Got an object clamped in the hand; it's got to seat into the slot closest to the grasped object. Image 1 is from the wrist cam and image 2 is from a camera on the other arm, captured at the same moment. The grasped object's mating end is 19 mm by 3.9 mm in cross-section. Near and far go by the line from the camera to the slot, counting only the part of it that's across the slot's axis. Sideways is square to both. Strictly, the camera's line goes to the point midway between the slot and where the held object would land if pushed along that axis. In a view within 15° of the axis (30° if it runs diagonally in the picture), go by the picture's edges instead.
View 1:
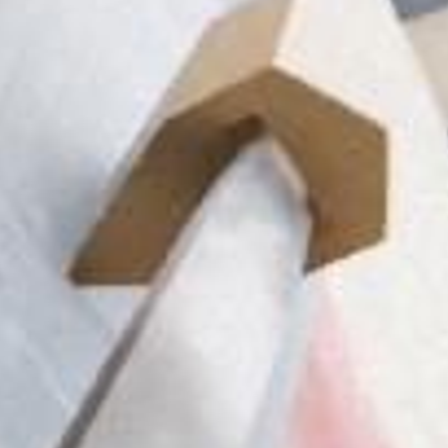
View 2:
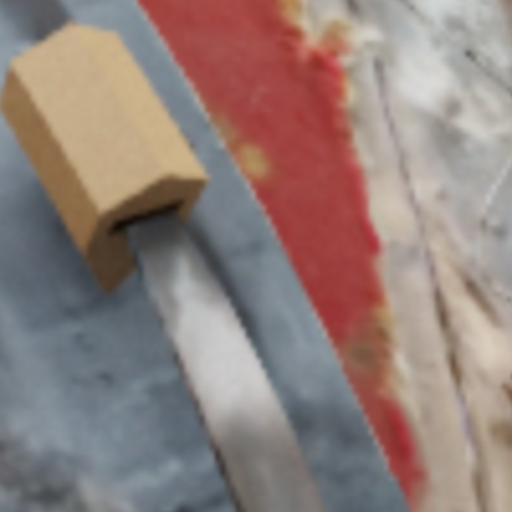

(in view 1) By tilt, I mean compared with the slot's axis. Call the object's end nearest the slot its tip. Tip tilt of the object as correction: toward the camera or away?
As correction, the tip should be tilted 4° away from the camera.
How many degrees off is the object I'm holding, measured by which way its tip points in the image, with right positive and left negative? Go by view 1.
5°
